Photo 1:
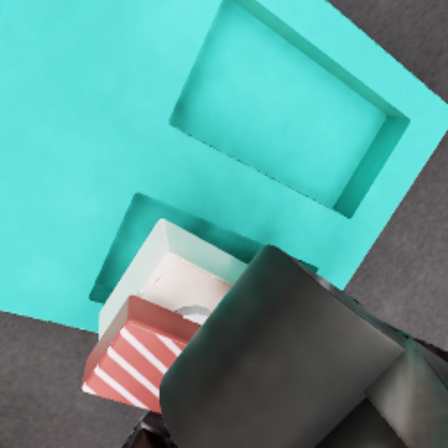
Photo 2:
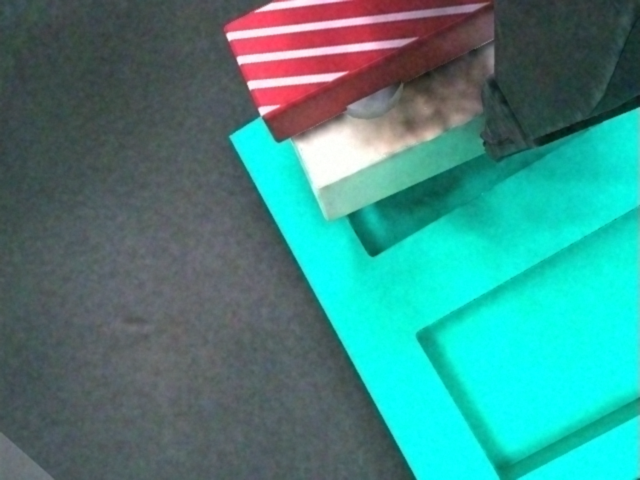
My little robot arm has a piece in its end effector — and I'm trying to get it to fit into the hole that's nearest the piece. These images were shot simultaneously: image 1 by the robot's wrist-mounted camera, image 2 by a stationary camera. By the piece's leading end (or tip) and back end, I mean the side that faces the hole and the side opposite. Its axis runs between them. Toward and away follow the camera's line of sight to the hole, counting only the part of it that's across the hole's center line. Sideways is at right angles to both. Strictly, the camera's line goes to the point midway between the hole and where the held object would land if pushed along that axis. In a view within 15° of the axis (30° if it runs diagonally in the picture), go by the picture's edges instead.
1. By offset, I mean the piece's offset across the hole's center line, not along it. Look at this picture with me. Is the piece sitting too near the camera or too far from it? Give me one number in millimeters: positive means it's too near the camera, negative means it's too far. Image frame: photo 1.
-4.4 mm
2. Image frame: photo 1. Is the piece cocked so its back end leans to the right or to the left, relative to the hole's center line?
Left
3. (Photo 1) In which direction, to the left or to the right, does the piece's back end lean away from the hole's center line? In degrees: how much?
Left, 7°
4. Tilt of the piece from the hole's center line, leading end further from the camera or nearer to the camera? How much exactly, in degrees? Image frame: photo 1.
0°
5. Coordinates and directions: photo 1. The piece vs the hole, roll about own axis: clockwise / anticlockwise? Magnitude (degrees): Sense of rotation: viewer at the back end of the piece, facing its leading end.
Clockwise, 6°
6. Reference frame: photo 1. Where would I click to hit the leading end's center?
[228, 311]
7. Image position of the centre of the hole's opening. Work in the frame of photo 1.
[213, 282]
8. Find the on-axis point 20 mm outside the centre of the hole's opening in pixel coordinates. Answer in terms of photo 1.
[232, 314]
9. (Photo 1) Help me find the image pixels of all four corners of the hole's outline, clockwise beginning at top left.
[135, 190], [320, 268], [270, 348], [86, 299]
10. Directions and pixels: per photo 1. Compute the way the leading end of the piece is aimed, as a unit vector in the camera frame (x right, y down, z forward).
[-0.19, -0.48, 0.86]
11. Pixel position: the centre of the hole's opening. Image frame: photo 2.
[459, 118]
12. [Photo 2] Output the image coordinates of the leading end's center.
[441, 95]
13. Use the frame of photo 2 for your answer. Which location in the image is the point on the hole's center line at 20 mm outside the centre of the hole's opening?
[462, 83]
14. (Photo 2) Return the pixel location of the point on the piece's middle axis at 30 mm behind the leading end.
[443, 5]
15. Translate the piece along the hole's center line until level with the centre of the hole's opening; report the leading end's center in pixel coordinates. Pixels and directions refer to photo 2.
[441, 115]
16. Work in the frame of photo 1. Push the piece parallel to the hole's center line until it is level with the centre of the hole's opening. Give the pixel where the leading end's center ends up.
[217, 292]
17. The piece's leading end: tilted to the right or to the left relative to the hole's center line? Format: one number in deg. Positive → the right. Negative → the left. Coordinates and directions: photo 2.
0
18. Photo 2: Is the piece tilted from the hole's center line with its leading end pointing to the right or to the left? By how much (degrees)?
0°
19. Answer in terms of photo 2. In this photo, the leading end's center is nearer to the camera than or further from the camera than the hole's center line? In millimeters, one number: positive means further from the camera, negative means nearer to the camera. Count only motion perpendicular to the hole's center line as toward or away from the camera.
0.9
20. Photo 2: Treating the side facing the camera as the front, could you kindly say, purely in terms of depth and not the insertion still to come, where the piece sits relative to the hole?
Behind it
